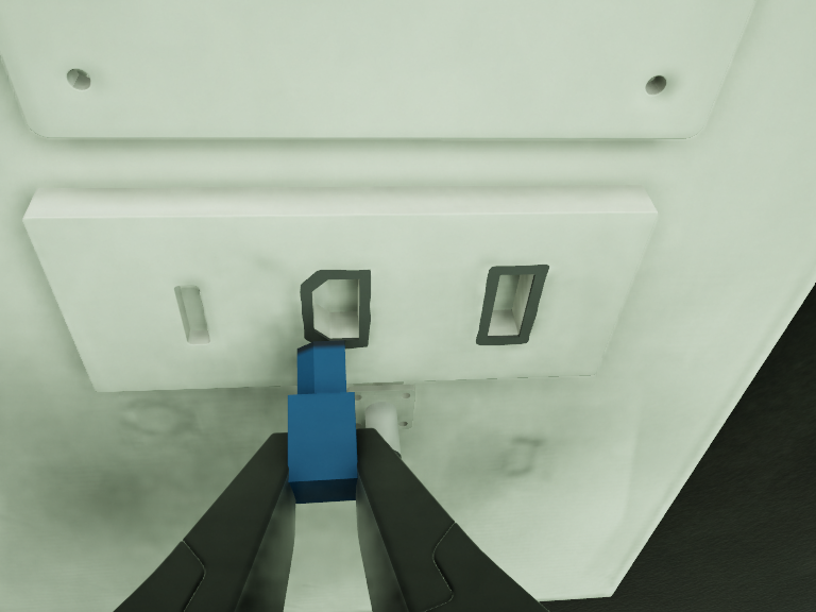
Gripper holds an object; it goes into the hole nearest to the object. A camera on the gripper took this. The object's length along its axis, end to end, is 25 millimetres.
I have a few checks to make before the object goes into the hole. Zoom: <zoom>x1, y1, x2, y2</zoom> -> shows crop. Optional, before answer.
<zoom>130, 240, 460, 570</zoom>
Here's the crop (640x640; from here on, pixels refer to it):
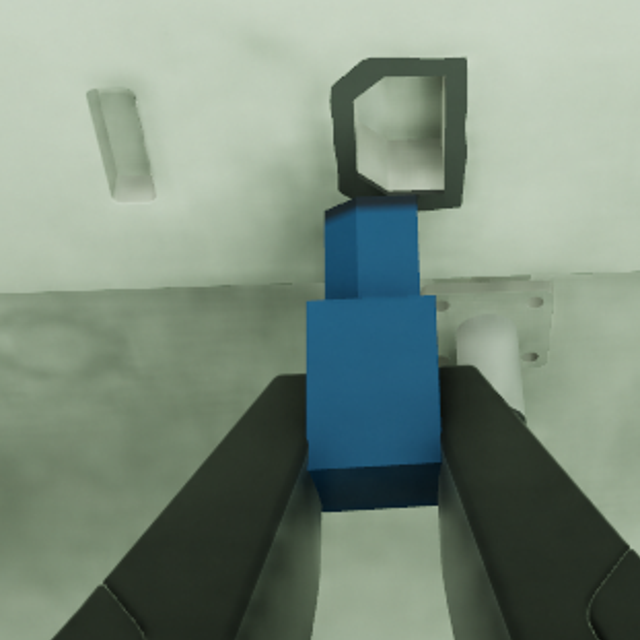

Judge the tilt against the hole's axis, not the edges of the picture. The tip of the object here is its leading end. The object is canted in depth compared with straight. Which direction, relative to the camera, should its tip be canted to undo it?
Away from the camera

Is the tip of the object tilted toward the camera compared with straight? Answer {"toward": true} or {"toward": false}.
{"toward": true}

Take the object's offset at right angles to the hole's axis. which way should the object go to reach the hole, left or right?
right

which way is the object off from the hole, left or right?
left
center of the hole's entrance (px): [400, 138]
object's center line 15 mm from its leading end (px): [375, 378]
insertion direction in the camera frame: [-0.09, -0.71, 0.70]
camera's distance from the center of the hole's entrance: 14.5 cm
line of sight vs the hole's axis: 46°
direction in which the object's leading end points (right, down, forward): [-0.07, -0.90, 0.42]
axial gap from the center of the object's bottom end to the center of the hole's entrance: 12.9 mm
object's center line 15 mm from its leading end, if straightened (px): [372, 355]
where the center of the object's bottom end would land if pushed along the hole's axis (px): [372, 137]
